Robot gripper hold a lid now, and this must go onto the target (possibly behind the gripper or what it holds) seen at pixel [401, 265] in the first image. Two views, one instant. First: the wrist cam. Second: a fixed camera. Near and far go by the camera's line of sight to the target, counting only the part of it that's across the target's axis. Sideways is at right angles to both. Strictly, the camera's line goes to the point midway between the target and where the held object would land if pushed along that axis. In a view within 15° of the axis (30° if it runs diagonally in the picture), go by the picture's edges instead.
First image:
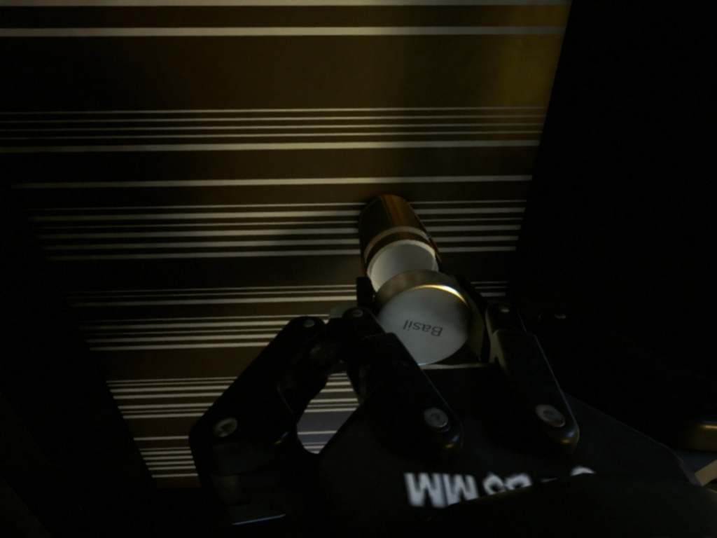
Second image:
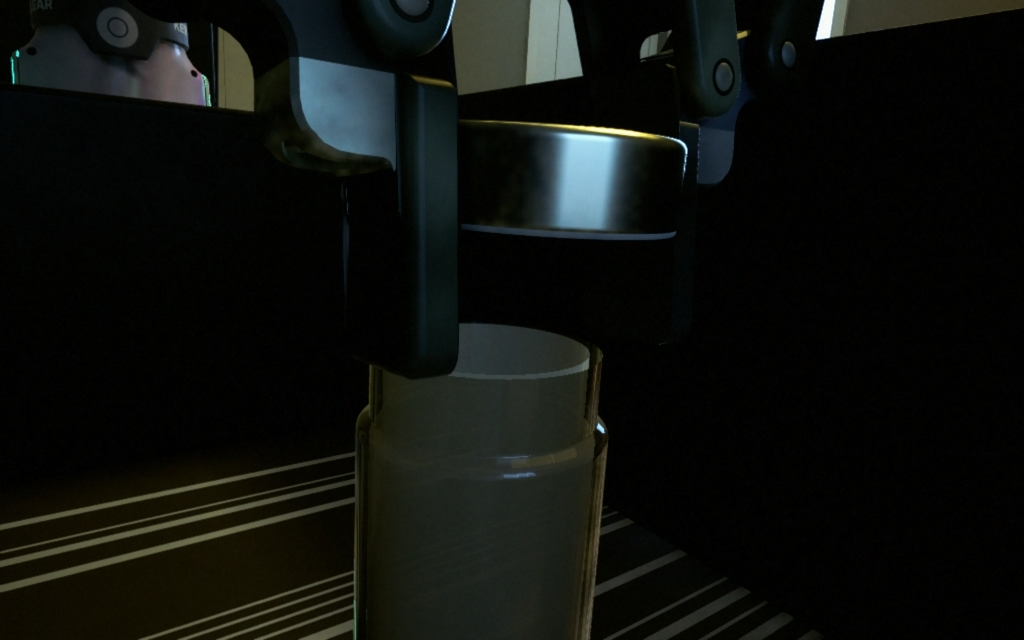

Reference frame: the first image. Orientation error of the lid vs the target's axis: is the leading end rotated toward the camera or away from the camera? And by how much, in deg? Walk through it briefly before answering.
If it were straight, the lid would be seen about 36° from end-on
It's seen about 37° from end-on
Its rear end leans 37 - 36 = 1° away from the camera, so its leading end points toward the camera
=> Toward, 1°
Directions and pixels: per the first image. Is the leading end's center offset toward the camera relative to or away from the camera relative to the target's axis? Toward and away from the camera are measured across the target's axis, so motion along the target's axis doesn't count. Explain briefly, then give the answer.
The first image: leading end at [416, 310], target at [401, 265]
The second image: leading end at [533, 223], target at [484, 411]
Let g be the gap along the axis, d the offset away from the first image's camera, and s the offset to the right in the first image
s ≈ 0.0 mm
In the first image it looks 22.3 mm out along the axis: 0.46 g + 0.89 d = 22.3
In the second image it looks 29.9 mm out along the axis: 0.94 g - 0.2 d + 0.28 s = 29.9
Solving: g = 33.5 mm, d = 7.8 mm
=> Away
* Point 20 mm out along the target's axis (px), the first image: [407, 282]
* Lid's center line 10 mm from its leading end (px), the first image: [421, 323]
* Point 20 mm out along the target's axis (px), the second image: [489, 300]
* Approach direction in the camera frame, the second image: [-0.06, 0.98, 0.20]
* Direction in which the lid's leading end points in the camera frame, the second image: [-0.07, 0.97, 0.22]
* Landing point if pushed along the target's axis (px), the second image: [521, 422]
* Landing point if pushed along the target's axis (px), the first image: [405, 276]
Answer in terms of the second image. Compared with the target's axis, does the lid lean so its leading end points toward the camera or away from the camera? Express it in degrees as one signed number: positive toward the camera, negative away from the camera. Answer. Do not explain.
-1
